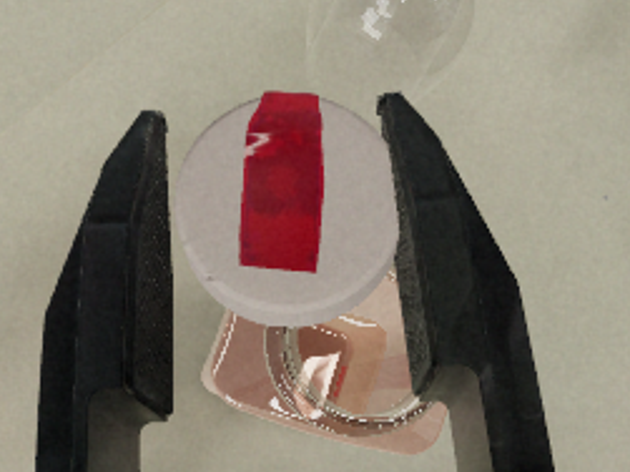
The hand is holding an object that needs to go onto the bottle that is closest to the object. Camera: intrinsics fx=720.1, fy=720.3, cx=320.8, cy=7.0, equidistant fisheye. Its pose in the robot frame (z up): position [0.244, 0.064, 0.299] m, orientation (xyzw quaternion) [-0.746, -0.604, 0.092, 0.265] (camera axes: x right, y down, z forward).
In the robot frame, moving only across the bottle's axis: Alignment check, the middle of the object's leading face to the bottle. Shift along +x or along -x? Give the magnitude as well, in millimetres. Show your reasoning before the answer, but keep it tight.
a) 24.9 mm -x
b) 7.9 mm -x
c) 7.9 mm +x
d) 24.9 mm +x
Move right ≈ 18.9 mm, along [0.26, 0.97, 0.00]
Move toward the bottom of the picture ≈ 20.6 mm, along [0.97, -0.26, 0.00]
x: 18.9 × 0.26 + 20.6 × 0.97 = 24.9 mm
Answer: d

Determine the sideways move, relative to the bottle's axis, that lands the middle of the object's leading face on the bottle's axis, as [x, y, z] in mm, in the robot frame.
[24.8, 13.0, 0.0]

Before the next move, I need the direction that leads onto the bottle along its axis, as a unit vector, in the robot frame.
[0.00, 0.00, -1.00]

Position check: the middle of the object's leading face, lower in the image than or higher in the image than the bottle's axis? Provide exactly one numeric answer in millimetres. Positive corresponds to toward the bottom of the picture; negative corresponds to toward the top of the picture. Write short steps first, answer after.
Leading end at (291,218), bottle at (380,336)
Gap along the axis ≈ 10.4 mm
Pushed straight on, it lands at (283,230)
Its miss has a component of 103.6 px toward the top of the picture
Scale that way ≈ 5.02 px/mm
Offset = 103.6 / 5.02 = 20.6 mm
Answer: -20.6

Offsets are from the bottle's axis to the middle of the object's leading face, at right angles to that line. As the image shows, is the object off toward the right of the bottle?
No

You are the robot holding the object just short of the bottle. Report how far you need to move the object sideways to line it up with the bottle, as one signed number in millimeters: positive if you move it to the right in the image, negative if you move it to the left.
+18.9 mm

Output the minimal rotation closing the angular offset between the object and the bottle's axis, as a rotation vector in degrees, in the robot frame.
[-10, 2, 0]
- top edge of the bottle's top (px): (378,248)
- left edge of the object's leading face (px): (181,215)
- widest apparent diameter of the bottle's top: 179 px
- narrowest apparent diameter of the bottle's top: 175 px
